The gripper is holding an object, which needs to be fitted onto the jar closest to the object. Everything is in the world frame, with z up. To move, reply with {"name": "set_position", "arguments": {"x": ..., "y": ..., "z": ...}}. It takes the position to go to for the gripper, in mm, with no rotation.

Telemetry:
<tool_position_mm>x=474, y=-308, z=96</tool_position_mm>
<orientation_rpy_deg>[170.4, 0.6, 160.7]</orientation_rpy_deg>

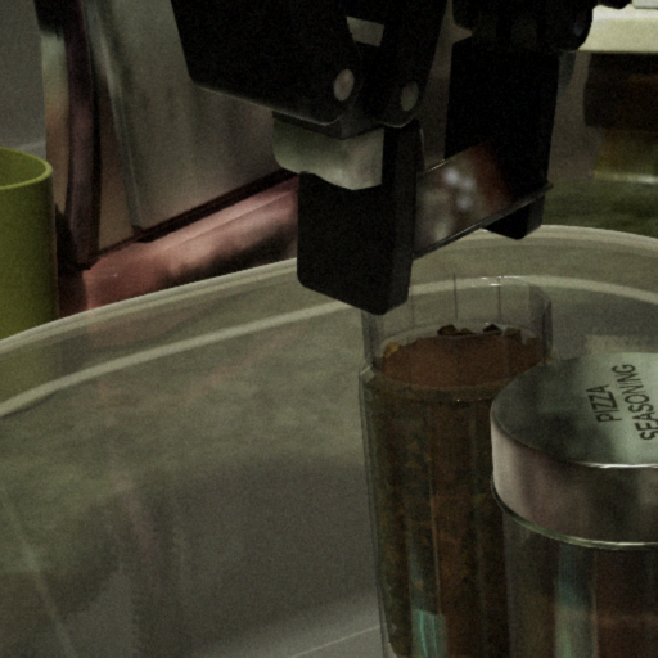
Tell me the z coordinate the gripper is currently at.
96 mm
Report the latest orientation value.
[170.4, 0.6, 160.7]
